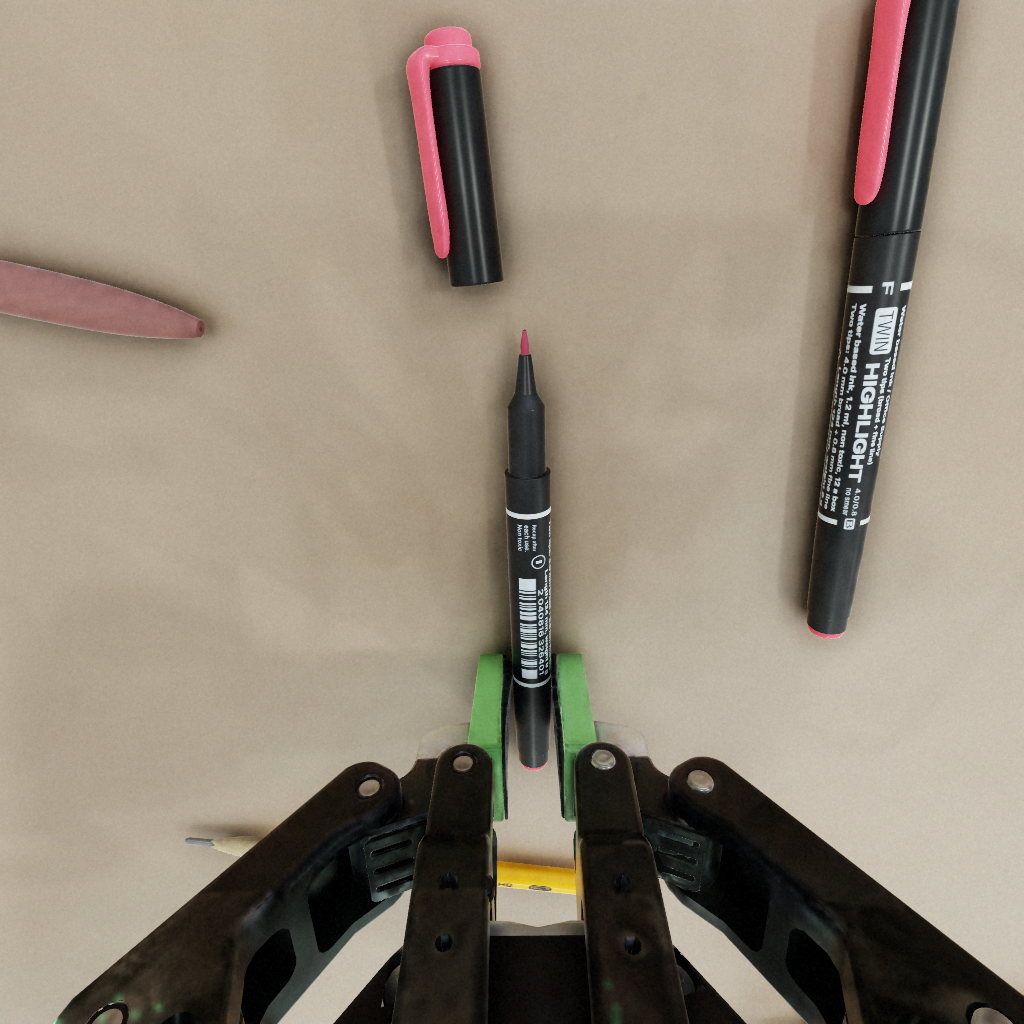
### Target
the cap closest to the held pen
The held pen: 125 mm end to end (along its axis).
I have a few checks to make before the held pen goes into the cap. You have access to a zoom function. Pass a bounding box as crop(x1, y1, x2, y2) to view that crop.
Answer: crop(410, 200, 650, 440)
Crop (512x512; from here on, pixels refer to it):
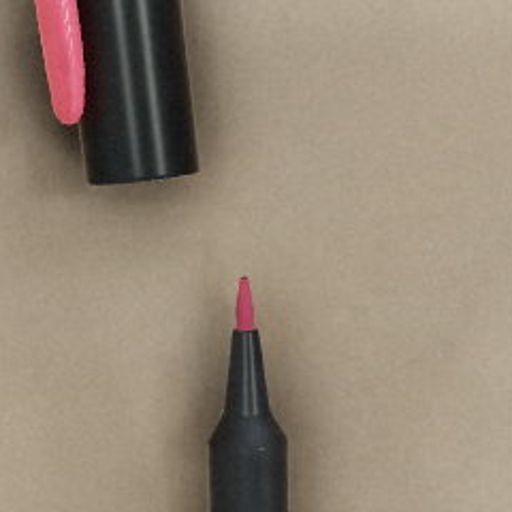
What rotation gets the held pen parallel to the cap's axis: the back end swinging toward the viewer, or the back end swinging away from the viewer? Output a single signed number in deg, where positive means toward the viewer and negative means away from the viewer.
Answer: -0.1
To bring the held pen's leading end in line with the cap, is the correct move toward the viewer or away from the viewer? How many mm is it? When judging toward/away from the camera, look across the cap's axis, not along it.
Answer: Unclear from this view: probably between 8 mm toward and 7 mm away. A closer look or another angle would help.
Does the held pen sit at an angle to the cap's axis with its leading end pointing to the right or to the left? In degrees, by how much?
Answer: 4.2° right
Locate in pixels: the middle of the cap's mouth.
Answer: (143, 178)
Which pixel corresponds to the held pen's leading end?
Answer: (244, 275)
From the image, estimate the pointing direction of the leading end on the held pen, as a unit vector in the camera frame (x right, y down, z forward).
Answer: [-0.03, -0.91, -0.42]
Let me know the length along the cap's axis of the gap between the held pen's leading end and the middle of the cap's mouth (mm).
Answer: 10
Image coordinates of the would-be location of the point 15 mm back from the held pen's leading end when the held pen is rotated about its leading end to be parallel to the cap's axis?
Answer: (257, 426)
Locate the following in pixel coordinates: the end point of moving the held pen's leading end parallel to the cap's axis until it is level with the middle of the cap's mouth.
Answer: (234, 167)
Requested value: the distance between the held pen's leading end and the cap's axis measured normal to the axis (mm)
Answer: 9
